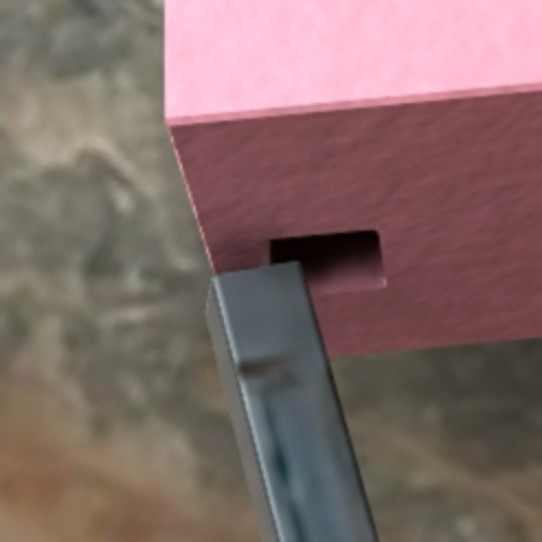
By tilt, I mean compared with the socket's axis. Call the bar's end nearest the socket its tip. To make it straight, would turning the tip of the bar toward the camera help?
No

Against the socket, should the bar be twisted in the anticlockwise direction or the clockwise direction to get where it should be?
anticlockwise

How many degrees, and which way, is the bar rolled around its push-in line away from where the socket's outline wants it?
13° clockwise.

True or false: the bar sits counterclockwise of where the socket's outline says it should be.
False.

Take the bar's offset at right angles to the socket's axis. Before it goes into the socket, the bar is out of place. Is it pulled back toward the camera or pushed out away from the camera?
Pulled back

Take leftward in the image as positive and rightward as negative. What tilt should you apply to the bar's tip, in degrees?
-12°

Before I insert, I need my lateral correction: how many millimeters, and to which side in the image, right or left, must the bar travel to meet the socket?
8.8 mm, right

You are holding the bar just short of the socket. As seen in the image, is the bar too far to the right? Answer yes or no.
No
